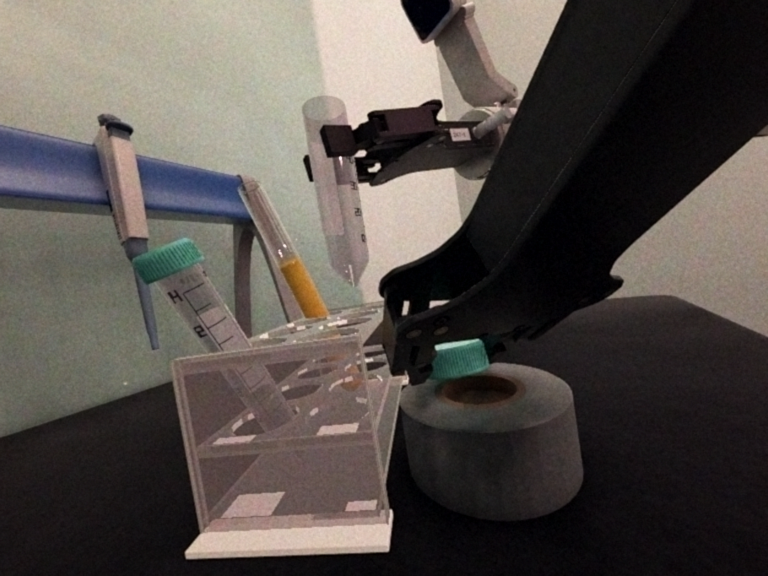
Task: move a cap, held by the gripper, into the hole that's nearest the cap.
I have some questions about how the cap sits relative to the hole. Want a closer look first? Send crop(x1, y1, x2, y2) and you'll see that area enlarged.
crop(370, 270, 570, 470)
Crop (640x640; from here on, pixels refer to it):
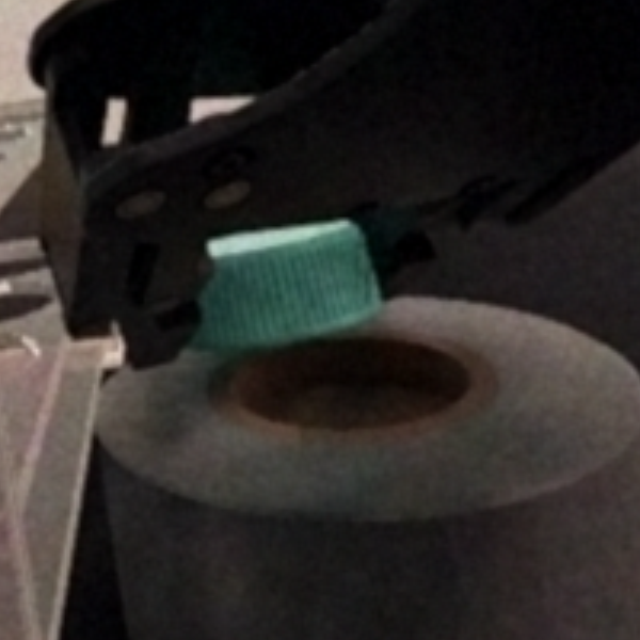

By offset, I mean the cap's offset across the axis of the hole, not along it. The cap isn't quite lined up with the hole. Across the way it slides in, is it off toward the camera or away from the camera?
away

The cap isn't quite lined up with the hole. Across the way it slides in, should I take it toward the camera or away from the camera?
toward

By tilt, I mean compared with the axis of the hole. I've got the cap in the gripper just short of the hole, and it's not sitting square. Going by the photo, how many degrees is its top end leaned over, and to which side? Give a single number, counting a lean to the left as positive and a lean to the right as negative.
5°

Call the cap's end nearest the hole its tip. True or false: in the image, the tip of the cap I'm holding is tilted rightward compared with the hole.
True

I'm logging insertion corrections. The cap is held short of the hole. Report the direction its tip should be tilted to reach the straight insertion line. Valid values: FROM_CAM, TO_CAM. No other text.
FROM_CAM

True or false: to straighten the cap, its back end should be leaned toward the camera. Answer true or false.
true
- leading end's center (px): (275, 323)
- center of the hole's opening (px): (346, 378)
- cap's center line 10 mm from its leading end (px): (261, 262)
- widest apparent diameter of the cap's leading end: 213 px
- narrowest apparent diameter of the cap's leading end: 38 px
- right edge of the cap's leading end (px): (382, 305)
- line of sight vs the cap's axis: 80°
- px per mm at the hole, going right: 6.8
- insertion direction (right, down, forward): [0.16, 0.99, 0.03]
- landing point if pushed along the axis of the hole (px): (280, 358)
